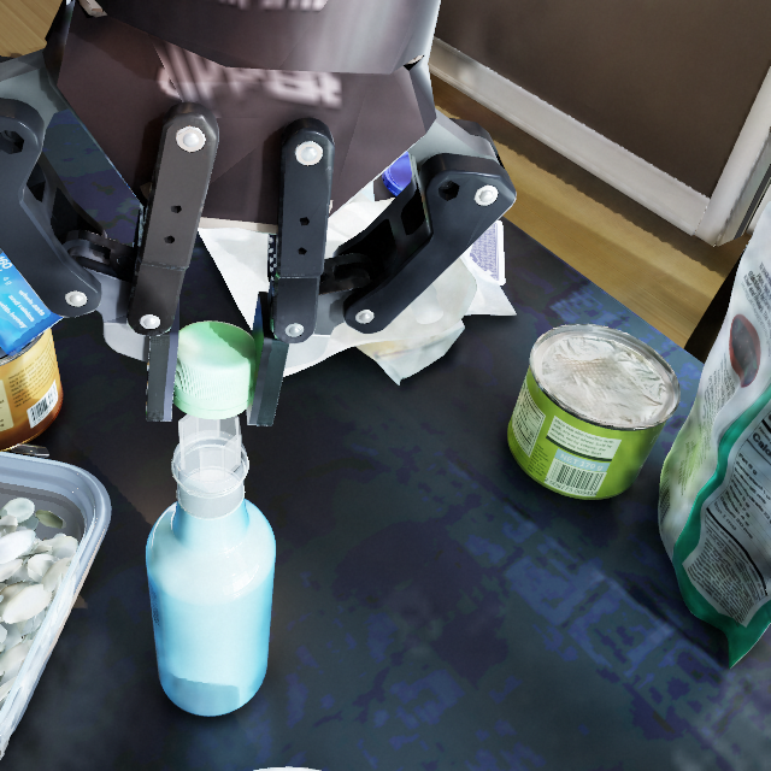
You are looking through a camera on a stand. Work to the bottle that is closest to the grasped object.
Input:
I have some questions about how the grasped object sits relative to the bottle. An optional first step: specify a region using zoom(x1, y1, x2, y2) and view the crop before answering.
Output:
zoom(130, 320, 310, 500)
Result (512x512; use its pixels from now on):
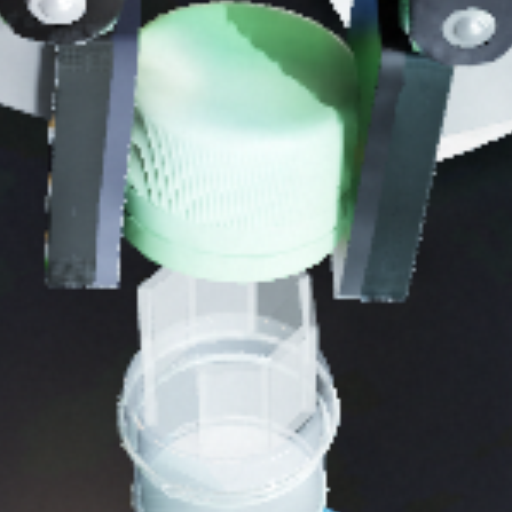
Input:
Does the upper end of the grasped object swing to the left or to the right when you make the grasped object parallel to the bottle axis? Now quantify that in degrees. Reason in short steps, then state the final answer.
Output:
Lower end at (230, 206)
10 mm back along its center line: (238, 133)
If it were straight, that would be at (229, 139)
The difference has a component of 9.1 px to the right
At about 9.76 px/mm, that's 9.1 / 9.76 = 0.9 mm
Its upper end leans asin(0.9 / 10) = 5° that way, so its lower end points to the left
Answer: left, 5°
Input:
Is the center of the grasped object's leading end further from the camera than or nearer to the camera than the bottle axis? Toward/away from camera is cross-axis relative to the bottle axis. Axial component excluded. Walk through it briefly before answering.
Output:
Lower end at (230, 206), bottle at (227, 307)
Gap along the axis ≈ 18.1 mm
Pushed straight on, it lands at (231, 320)
Its miss has a component of 13.0 px nearer to the camera
Scale that way ≈ 6.55 px/mm
Offset = 13.0 / 6.55 = 2.0 mm
Answer: nearer
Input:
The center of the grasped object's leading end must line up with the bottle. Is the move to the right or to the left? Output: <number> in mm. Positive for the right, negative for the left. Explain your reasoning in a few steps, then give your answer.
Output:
Lower end at (230, 206), bottle at (227, 307)
Gap along the axis ≈ 18.1 mm
Pushed straight on, it lands at (231, 320)
Its miss has a component of 4.2 px to the right
Scale that way ≈ 9.06 px/mm
Offset = 4.2 / 9.06 = 0.5 mm
Answer: -0.5
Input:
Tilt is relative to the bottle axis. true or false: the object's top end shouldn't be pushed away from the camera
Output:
true
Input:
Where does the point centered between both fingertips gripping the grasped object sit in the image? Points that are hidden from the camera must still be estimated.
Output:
(226, 229)
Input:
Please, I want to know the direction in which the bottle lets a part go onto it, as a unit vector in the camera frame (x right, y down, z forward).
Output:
[-0.13, 0.71, 0.69]
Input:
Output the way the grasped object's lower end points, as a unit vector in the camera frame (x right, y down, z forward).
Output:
[-0.21, 0.78, 0.60]
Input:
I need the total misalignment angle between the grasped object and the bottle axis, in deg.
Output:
8°
